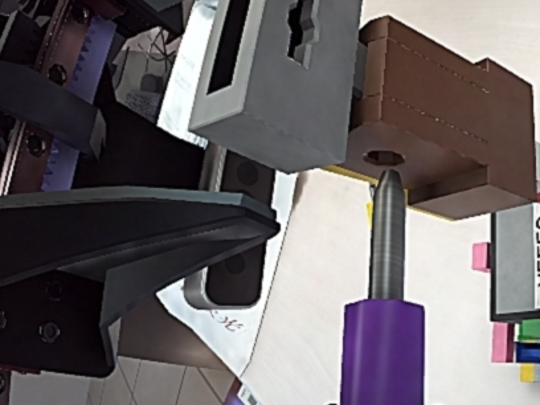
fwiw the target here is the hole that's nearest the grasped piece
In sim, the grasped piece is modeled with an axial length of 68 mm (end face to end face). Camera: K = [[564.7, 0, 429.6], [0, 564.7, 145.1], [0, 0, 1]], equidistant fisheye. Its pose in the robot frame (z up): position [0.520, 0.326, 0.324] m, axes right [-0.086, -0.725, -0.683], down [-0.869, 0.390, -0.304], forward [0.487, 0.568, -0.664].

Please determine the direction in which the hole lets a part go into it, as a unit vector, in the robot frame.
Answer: [0.99, -0.17, 0.00]
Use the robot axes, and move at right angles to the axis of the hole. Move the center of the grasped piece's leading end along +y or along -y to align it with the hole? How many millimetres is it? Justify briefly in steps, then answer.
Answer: Move right ≈ -1.7 mm, along [-0.11, -0.65, -0.75]
Move to the far side ≈ -1.6 mm, along [0.13, 0.74, -0.66]
y: -1.7 × -0.65 + -1.6 × 0.74 = -0.1 mm
=> -y, 0.1 mm
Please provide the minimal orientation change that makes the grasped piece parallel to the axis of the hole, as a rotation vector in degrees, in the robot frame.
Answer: [-1, -5, -7]
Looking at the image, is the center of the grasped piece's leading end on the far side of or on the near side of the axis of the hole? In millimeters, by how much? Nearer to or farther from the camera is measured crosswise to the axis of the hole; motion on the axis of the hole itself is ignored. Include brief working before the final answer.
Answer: Leading end at (390, 172), hole at (383, 158)
Gap along the axis ≈ 2.6 mm
Pushed straight in, it lands at (391, 161)
Its miss has a component of 2.7 px to the far side
Scale that way ≈ 1.66 px/mm
Offset = 2.7 / 1.66 = 1.6 mm
=> Far side, 1.6 mm
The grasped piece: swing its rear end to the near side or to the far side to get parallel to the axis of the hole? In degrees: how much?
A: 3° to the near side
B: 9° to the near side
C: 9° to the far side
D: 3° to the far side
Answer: C
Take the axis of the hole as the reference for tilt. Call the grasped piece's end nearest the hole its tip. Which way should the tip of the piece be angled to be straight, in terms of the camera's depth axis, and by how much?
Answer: Toward the camera, 9°
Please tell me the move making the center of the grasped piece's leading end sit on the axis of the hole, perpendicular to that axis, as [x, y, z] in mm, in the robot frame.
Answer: [0.0, -0.1, 2.3]
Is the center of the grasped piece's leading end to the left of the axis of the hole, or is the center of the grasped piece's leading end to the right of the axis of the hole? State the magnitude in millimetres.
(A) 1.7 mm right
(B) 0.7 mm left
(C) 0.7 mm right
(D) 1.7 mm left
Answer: A
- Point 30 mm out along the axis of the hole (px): (375, 298)
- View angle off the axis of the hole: 69°
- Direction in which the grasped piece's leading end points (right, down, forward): [0.00, -0.85, 0.52]
